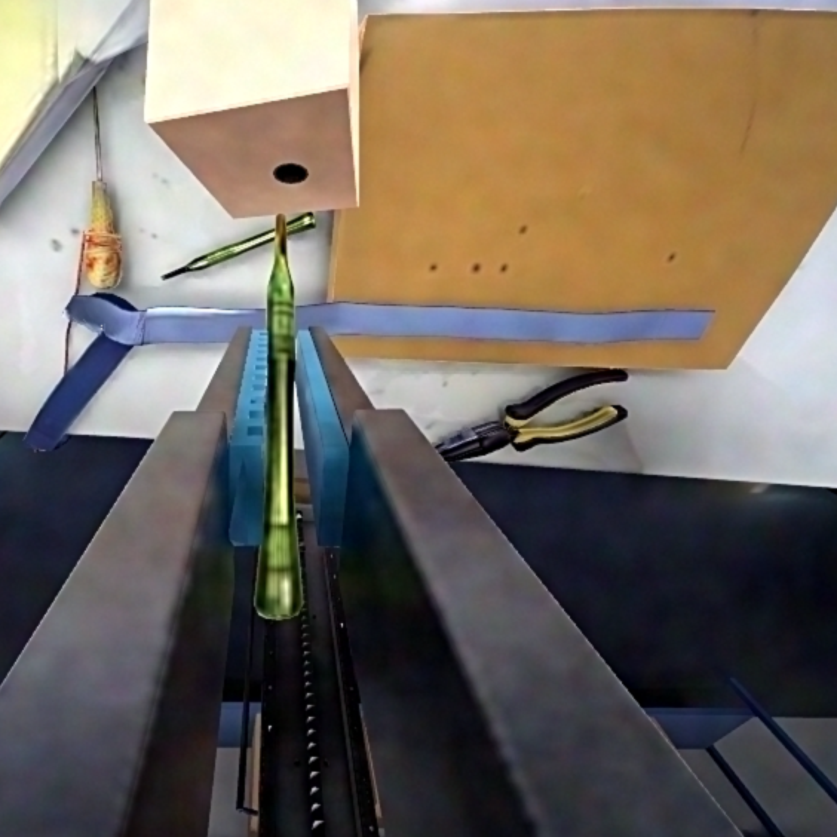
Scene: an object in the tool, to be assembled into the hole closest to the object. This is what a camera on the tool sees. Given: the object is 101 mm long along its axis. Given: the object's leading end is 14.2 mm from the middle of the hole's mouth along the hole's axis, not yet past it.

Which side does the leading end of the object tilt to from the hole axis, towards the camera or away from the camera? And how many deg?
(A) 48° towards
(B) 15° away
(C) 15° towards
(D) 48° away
B
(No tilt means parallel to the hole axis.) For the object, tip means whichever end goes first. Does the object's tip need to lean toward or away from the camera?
It needs to lean toward the camera.
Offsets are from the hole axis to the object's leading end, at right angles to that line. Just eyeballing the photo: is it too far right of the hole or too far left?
It's too far left.
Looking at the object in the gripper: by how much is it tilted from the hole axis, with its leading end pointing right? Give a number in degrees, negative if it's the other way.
-1
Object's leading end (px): (280, 217)
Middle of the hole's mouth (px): (290, 174)
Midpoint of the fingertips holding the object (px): (280, 358)
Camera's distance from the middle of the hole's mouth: 11.8 cm
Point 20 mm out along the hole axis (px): (289, 236)
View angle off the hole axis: 59°
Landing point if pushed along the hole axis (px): (281, 173)
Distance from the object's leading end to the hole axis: 2.8 mm
